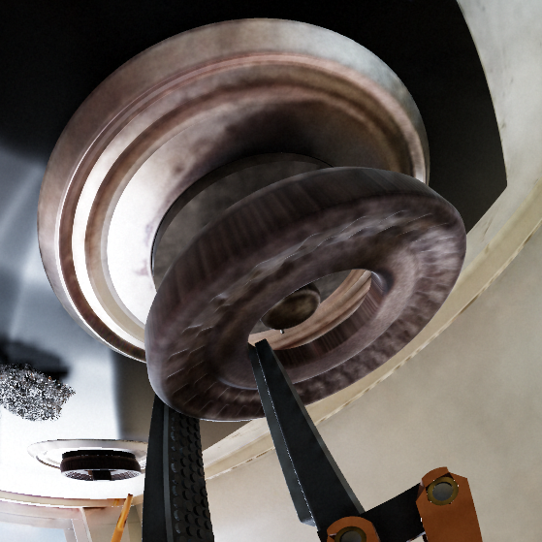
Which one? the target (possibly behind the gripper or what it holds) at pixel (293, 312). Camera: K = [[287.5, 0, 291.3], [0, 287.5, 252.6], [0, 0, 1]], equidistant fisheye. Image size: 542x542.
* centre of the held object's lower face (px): [310, 309]
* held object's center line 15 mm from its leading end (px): [328, 340]
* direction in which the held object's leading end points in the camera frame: [-0.39, -0.63, 0.67]
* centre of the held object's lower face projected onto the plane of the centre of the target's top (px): [301, 292]
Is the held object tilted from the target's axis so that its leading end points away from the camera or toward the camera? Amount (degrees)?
away, 1°
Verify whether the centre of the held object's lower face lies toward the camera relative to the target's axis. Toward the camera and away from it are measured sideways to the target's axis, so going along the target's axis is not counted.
yes
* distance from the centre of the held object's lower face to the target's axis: 13 mm
